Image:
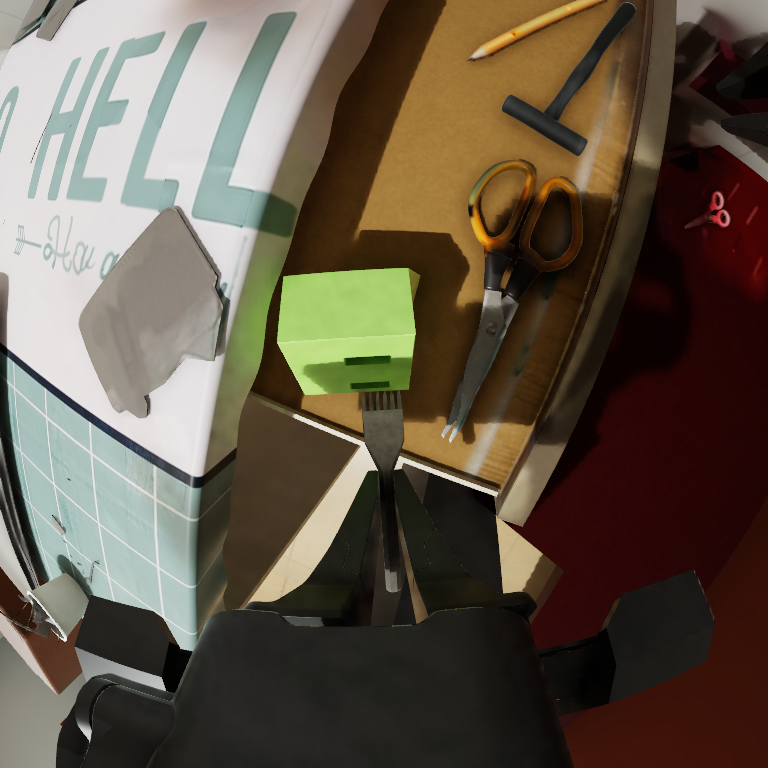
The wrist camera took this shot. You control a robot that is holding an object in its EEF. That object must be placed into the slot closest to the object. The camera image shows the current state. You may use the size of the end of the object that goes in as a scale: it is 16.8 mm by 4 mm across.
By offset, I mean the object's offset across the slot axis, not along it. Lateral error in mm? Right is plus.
5.0 mm
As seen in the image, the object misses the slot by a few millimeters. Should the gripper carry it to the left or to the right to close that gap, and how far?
To the left, 5.0 mm
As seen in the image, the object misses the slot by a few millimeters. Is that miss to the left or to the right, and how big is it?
To the right, 5.0 mm
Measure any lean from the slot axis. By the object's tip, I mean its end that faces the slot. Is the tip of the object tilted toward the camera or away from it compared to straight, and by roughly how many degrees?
Toward the camera, 18.2°
